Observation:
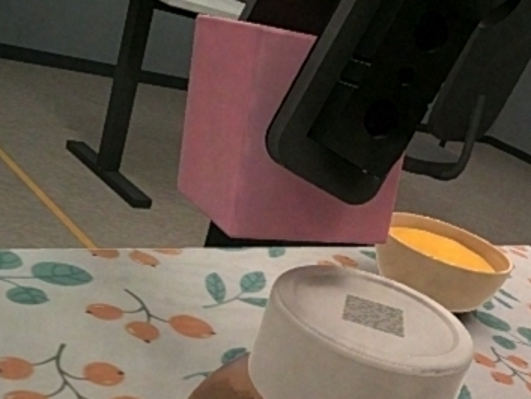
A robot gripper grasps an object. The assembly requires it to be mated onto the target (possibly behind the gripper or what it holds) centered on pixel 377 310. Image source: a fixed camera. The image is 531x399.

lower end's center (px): (277, 216)
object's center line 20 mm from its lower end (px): (292, 119)
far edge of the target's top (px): (381, 274)
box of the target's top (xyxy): [274, 262, 475, 367]
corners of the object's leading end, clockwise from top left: (174, 190), (313, 200), (388, 245), (229, 238)
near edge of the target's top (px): (371, 356)
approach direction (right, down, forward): [-0.32, 0.88, 0.34]
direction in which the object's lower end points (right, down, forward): [-0.19, 0.94, 0.28]
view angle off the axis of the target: 68°
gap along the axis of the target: 6.5 mm
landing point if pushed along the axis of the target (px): (268, 245)
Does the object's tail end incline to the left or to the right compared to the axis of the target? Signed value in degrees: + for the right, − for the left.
-8
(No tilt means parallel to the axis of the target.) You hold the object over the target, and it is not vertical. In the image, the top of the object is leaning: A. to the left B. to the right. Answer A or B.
A
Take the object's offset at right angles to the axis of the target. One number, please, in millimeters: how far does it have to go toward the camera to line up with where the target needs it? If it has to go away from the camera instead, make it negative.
+15.3 mm
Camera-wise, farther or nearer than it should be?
Farther
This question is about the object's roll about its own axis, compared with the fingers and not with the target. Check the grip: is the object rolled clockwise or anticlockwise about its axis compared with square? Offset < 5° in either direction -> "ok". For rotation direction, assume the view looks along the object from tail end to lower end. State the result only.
ok
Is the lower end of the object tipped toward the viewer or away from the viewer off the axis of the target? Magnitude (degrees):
toward, 4°
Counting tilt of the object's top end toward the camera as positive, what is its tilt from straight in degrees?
-4°
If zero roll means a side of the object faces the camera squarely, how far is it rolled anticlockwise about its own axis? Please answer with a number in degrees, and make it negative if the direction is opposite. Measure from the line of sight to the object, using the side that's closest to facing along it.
25
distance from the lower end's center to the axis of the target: 29.0 mm
